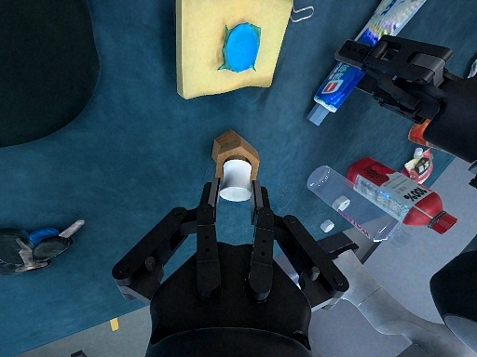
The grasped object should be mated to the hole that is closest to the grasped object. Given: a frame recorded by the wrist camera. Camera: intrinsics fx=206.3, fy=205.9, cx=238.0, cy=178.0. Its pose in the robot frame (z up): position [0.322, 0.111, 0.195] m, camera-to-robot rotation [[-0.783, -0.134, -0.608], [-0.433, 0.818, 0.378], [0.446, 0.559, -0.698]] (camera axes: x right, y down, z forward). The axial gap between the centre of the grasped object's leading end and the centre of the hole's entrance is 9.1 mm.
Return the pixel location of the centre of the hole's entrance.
(237, 168)
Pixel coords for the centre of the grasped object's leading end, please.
(237, 167)
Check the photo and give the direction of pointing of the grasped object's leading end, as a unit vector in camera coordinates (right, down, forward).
[0.05, -0.88, 0.48]
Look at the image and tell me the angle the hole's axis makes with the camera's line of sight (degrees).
22 deg
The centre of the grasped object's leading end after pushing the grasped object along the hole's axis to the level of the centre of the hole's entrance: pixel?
(237, 164)
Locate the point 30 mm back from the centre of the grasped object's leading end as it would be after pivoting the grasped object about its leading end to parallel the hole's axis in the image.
(236, 179)
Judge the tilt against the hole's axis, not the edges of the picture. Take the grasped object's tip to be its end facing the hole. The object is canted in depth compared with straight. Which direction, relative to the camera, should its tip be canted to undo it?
Away from the camera
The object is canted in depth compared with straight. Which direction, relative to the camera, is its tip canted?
Toward the camera
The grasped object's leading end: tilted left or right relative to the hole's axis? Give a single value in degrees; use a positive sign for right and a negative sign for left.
1
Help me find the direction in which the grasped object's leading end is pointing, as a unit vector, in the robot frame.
[-0.22, -0.56, -0.80]
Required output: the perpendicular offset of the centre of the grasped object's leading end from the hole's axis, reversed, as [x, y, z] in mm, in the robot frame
[-1.5, 4.9, 0.9]
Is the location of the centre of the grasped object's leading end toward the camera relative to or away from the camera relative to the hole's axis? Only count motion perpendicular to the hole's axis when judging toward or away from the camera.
toward
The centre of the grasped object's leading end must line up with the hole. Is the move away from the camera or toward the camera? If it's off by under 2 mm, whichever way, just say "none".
away
